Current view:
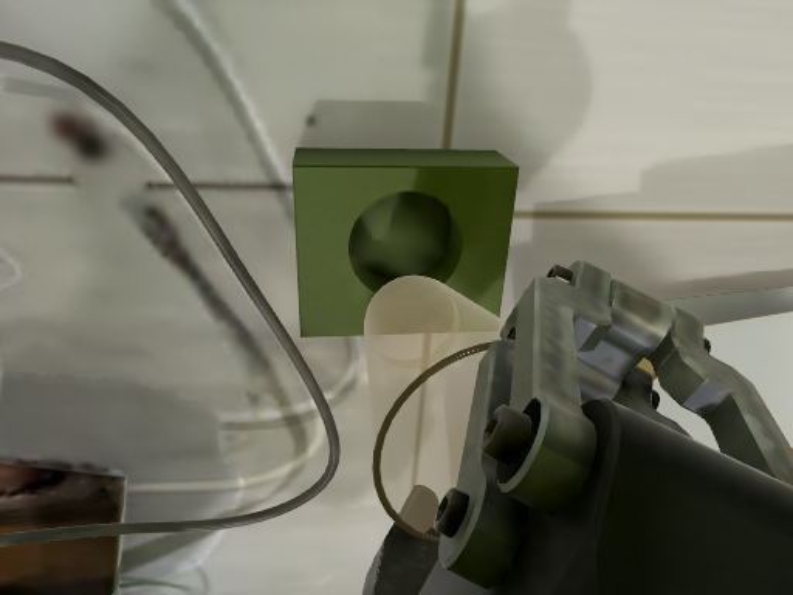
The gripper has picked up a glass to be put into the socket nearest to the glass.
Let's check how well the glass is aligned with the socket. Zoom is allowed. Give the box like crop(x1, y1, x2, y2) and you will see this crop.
crop(270, 135, 730, 595)
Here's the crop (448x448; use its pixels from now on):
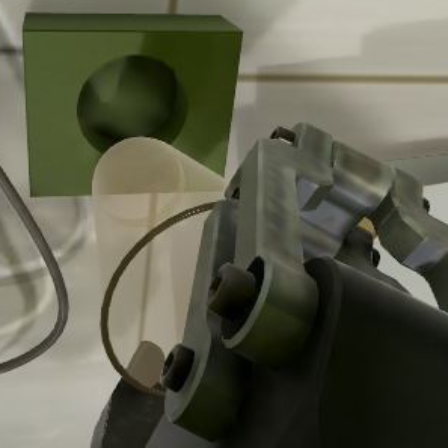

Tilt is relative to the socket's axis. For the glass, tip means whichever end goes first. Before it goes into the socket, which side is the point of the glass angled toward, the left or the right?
It's angled toward the left.

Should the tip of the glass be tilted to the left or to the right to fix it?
The tip should be tilted to the right.

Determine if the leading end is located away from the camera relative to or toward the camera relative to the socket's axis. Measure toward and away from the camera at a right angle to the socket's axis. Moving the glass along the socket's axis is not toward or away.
away

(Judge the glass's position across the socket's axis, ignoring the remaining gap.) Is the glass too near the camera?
No

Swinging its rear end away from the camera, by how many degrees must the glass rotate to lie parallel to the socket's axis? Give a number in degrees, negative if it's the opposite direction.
3

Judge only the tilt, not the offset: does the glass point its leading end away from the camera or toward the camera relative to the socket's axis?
away

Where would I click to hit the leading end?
(137, 179)

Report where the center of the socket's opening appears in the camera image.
(133, 110)

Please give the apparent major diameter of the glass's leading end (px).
91 px

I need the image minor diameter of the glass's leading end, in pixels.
81 px

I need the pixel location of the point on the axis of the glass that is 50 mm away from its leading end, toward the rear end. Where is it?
(171, 234)

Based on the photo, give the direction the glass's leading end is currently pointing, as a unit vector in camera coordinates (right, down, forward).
[-0.22, -0.35, 0.91]

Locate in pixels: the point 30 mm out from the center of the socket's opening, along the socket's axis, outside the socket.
(144, 139)

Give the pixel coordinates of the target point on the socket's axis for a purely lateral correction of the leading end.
(134, 114)

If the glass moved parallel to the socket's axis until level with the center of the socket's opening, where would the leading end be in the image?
(135, 173)
